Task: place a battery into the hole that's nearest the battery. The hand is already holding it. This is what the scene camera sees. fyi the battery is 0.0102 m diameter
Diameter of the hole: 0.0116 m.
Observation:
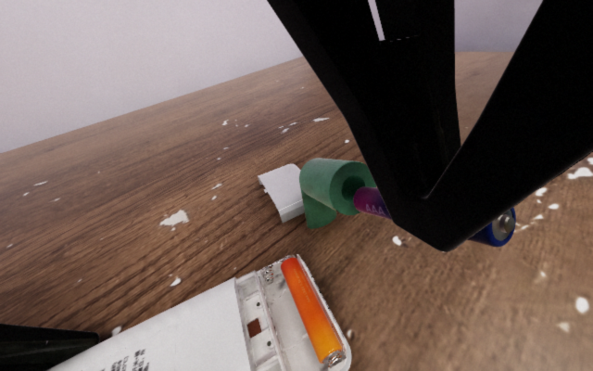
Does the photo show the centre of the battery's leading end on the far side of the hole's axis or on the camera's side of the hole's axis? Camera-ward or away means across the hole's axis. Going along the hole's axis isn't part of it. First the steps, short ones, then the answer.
Leading end at [362, 199], hole at [353, 189]
Gap along the axis ≈ 5.4 mm
Pushed straight in, it lands at [355, 196]
Its miss has a component of 3.8 px away from the camera
Scale that way ≈ 1.99 px/mm
Offset = 3.8 / 1.99 = 1.9 mm
=> far side

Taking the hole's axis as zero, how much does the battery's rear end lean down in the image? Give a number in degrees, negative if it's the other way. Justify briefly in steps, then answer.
Leading end at [362, 199]
30 mm back along its center line: [437, 211]
If it were straight, that would be at [432, 224]
The difference has a component of 13.6 px up in the image
At about 3.8 px/mm, that's 13.6 / 3.8 = 3.6 mm
Its rear end leans asin(3.6 / 30) = 7° that way, so its leading end points down in the image
=> -7

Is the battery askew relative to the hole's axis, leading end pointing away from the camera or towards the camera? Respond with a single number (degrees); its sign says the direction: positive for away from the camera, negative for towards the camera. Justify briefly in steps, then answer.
If it were straight, the battery would be seen about 39° from end-on
It's seen about 39° from end-on
Its rear end leans 39 - 39 = 0°
=> 0
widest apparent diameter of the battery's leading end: 26 px
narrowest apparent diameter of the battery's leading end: 21 px
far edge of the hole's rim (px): [364, 192]
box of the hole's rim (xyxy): [341, 175, 365, 202]
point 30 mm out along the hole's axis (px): [414, 207]
